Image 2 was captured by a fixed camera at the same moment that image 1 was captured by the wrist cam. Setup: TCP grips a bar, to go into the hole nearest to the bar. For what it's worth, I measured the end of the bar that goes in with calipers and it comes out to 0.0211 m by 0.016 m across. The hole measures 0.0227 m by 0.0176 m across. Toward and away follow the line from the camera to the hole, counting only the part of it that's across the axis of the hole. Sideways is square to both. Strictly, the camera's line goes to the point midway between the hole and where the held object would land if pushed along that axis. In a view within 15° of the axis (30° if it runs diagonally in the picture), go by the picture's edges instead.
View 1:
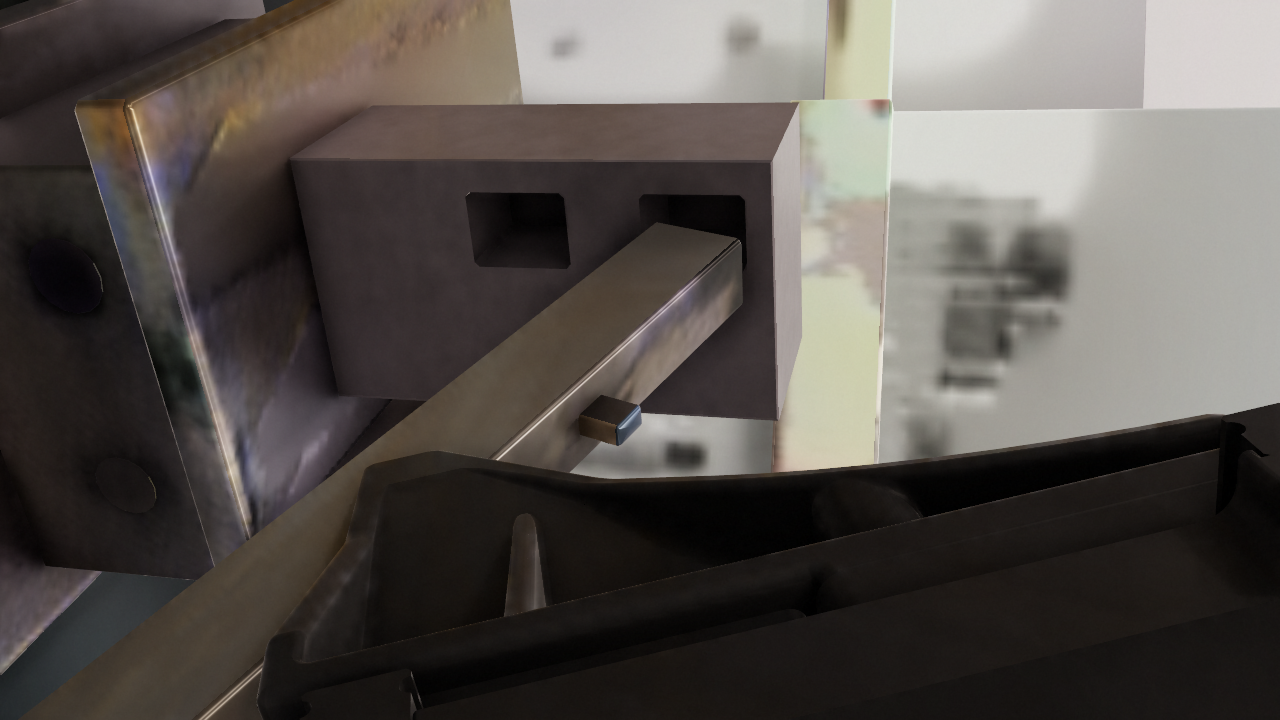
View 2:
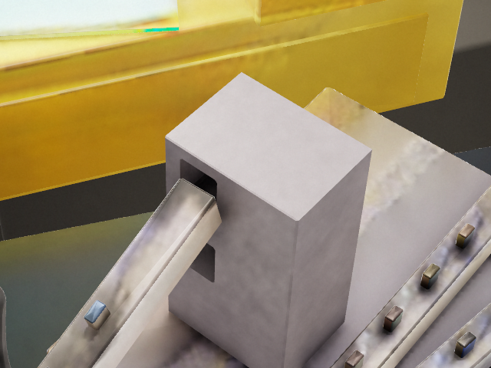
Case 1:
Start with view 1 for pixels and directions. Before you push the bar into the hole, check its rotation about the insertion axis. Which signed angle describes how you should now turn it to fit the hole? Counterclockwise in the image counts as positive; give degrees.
+2°
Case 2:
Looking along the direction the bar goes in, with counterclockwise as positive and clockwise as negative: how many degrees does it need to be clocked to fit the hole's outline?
2°
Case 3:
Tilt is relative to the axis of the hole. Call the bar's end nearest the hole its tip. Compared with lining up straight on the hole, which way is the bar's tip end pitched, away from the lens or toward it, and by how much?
Toward the lens, 12°
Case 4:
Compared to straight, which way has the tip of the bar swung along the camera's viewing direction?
Toward the camera
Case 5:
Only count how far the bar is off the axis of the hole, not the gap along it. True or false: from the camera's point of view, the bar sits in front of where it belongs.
False
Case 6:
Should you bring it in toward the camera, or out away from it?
In toward the camera
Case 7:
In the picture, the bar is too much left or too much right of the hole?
Too much right
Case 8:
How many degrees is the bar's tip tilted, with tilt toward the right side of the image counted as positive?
13°
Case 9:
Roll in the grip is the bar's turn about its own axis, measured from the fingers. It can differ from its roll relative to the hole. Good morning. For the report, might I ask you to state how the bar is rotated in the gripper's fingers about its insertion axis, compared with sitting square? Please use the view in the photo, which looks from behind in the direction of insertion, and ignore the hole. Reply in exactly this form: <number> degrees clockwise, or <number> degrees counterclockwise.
7 degrees clockwise
